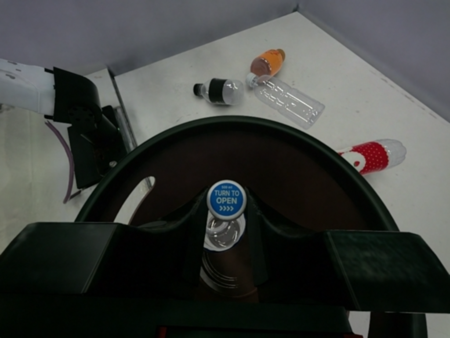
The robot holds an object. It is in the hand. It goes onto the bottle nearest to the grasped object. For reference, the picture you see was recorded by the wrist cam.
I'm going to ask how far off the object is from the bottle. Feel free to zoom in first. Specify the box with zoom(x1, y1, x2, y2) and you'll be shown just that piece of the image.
zoom(160, 160, 260, 260)
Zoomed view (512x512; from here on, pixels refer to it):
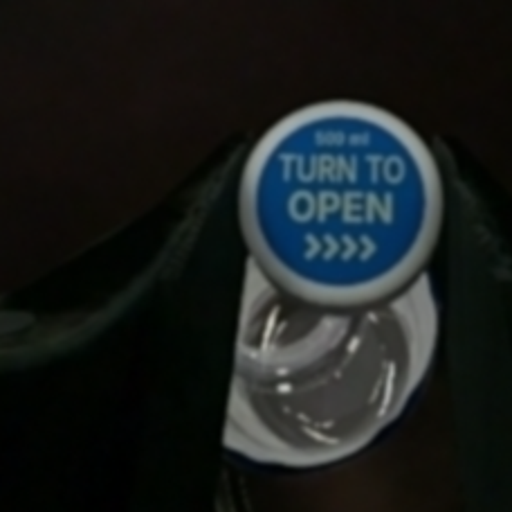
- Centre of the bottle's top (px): x=269, y=278
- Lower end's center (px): x=342, y=216
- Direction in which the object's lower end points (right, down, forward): [0.03, 0.36, 0.93]
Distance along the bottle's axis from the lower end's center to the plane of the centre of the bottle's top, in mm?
Can't tell exactly from nearly end-on: probably 0 to 11 mm. A side view would settle it.
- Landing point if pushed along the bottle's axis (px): x=343, y=223
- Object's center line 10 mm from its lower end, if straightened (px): x=340, y=201
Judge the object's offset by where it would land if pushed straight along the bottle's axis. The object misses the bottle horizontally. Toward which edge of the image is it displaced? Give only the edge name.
right
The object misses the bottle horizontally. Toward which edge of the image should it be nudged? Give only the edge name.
left
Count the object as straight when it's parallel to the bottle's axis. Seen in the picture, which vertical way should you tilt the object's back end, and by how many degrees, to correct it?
Up, 3°
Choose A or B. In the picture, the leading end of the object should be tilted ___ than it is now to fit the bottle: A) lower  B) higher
A
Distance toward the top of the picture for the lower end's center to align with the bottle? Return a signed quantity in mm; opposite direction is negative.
-9
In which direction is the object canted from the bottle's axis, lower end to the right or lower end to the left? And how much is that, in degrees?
Left, 1 deg
